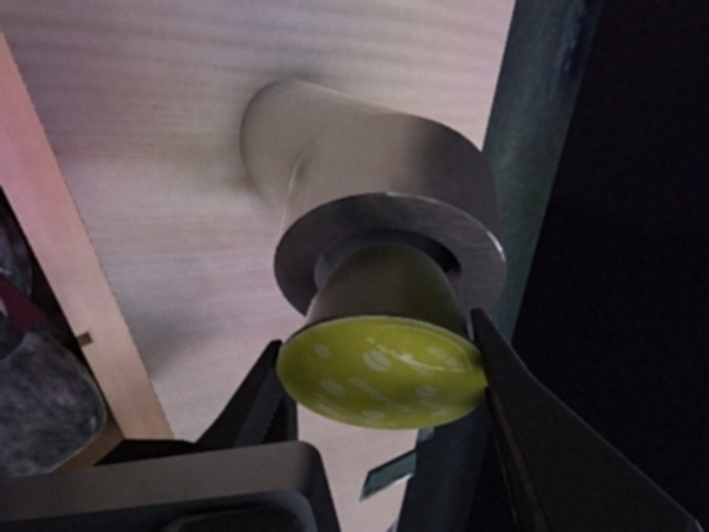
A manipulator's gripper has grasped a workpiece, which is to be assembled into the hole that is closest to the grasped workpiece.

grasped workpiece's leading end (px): (388, 275)
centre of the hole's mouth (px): (388, 280)
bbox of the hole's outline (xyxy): [314, 228, 463, 323]
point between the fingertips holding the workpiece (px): (378, 338)
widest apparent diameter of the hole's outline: 149 px
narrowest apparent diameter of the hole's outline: 95 px
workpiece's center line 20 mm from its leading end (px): (385, 331)
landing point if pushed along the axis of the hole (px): (389, 261)

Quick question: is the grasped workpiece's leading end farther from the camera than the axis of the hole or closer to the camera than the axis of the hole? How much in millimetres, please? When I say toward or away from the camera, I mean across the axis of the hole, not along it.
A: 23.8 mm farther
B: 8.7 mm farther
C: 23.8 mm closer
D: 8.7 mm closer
D

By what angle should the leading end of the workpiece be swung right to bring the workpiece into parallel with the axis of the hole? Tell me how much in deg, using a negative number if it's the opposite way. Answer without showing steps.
-0.6
